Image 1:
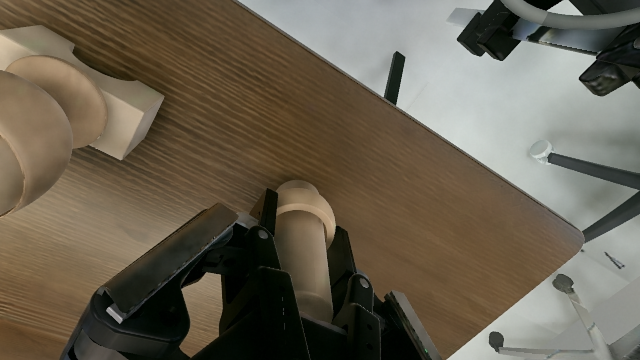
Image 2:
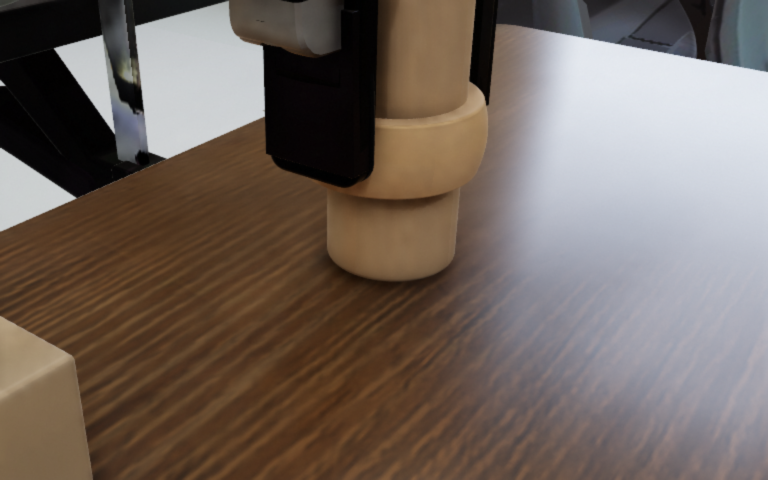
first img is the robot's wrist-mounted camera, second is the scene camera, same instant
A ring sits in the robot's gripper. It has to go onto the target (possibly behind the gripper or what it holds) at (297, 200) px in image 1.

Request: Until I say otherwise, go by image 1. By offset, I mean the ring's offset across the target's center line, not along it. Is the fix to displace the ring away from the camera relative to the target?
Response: Yes
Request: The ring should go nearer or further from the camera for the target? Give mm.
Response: Further, 1.9 mm.
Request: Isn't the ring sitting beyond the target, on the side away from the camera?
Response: No
